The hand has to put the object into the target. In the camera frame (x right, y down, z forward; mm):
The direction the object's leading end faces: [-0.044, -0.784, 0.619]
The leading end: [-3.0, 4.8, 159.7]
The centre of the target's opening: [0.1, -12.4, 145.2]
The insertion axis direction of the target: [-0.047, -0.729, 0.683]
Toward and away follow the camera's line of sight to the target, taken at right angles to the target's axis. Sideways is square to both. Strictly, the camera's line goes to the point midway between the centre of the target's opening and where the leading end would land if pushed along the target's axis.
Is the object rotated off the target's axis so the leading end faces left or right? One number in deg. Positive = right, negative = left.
0
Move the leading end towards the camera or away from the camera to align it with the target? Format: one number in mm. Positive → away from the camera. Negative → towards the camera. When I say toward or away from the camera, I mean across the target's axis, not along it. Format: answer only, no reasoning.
-22.2
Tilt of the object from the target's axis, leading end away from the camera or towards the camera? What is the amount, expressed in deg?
Towards, 5 deg
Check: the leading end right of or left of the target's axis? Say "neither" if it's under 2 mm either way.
Left
